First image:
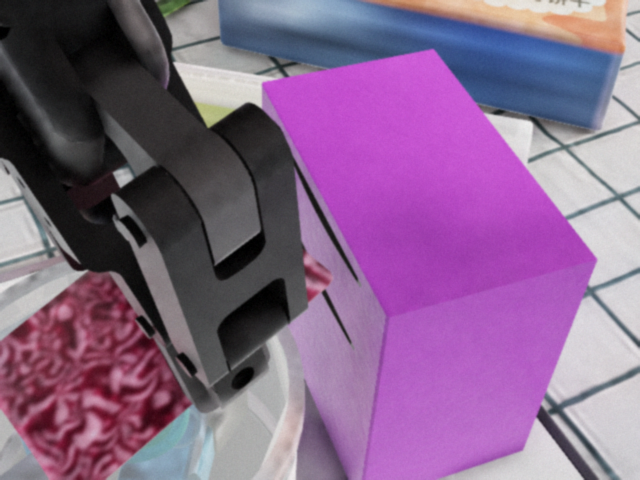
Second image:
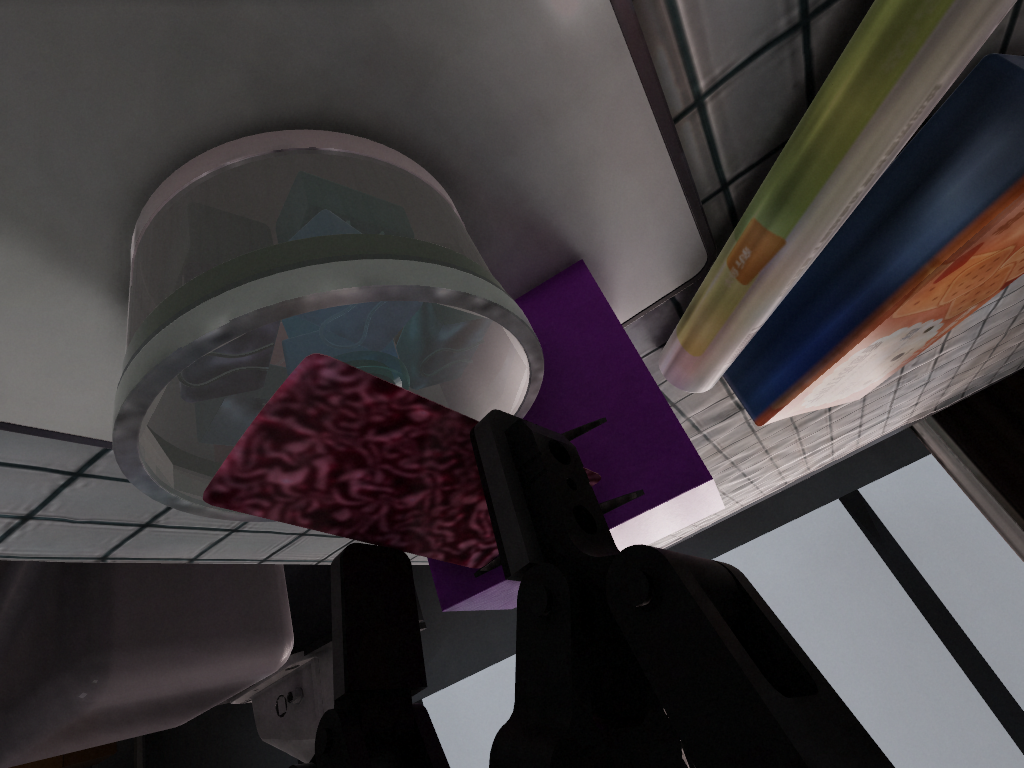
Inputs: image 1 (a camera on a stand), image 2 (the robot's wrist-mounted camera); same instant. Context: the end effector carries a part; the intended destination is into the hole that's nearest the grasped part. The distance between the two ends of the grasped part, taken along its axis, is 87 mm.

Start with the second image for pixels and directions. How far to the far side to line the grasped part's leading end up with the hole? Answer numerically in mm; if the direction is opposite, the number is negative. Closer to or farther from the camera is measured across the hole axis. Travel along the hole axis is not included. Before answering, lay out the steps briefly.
The second image: leading end at (537, 525), hole at (554, 530)
The first image: leading end at (272, 222), hole at (318, 209)
Let g be the gap along the axis, d the offset away from the second image's camera, and s the offset downward in the second image
s ≈ 0.1 mm
In the second image it looks 5.1 mm out along the axis: 0.35 g + 0.94 d = 5.1
In the first image it looks 13.2 mm out along the axis: 0.96 g - 0.01 d - 0.28 s = 13.2
Solving: g = 13.8 mm, d = 0.3 mm
Final answer: -0.3
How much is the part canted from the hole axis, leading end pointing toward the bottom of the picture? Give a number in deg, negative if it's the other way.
0
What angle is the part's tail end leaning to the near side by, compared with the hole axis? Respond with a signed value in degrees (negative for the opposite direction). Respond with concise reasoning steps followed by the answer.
If it were straight, the part would be seen about 22° from end-on
It's seen about 48° from end-on
Its tail end leans 48 - 22 = 26° to the far side, so its leading end points to the near side
Final answer: -26
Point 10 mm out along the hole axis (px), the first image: (284, 217)
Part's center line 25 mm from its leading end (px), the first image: (203, 280)
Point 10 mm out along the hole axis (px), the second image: (543, 526)
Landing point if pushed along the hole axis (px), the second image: (552, 530)
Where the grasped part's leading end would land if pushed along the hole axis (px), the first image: (318, 211)
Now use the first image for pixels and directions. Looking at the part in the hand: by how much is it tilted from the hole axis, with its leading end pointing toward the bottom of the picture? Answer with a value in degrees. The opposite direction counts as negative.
-26
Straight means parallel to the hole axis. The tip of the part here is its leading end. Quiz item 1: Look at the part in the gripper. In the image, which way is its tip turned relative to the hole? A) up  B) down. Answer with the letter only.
A
